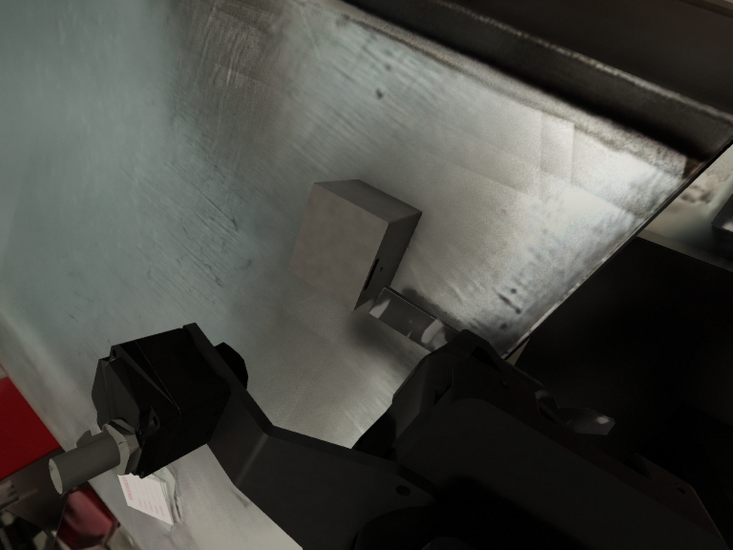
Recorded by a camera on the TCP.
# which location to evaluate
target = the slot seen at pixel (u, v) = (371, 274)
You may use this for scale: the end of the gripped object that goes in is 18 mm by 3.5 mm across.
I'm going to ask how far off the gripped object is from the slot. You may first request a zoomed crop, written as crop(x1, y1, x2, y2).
crop(310, 240, 440, 370)
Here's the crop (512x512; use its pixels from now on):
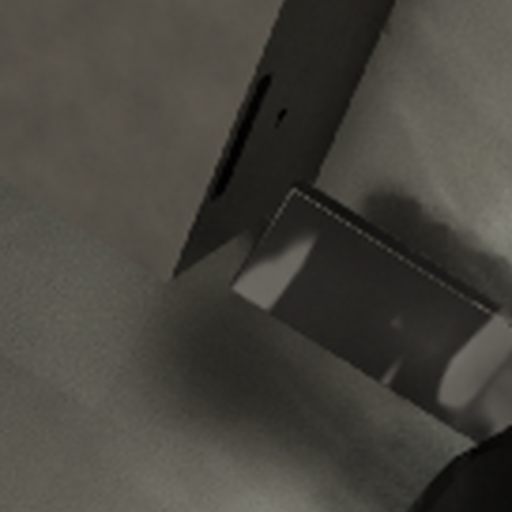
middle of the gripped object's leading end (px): (261, 232)
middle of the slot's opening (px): (241, 138)
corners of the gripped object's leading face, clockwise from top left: (298, 173), (292, 184), (225, 289), (233, 277)
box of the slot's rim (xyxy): [208, 71, 274, 203]
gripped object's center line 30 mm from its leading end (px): (462, 358)
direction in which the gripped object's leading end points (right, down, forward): [-0.85, -0.53, 0.05]
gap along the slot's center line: 8 mm
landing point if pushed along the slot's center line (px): (213, 202)
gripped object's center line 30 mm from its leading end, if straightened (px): (465, 357)

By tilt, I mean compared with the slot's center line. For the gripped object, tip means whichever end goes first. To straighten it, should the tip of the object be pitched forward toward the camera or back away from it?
The tip should be pitched back away from the camera.

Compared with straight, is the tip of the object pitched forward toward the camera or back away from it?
The tip is pitched forward toward the camera.
